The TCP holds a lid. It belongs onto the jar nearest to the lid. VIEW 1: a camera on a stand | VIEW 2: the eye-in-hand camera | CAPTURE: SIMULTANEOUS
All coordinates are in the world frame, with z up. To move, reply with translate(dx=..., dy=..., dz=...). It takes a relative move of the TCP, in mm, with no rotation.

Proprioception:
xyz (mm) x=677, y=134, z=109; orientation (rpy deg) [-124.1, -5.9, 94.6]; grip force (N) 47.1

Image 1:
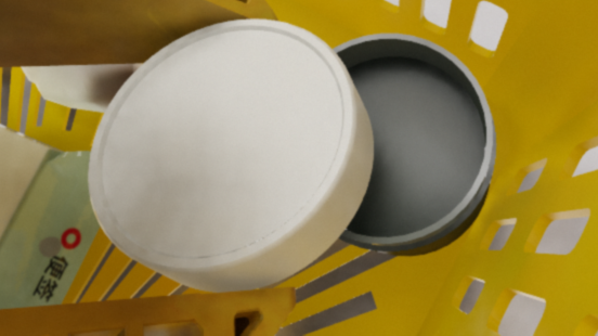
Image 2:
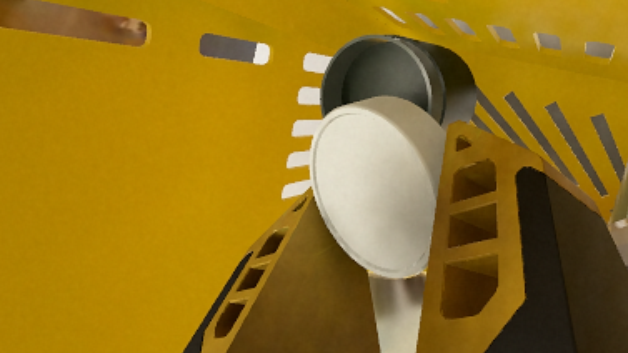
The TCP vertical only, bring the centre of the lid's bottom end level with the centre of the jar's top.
translate(dx=0, dy=0, dz=-9)
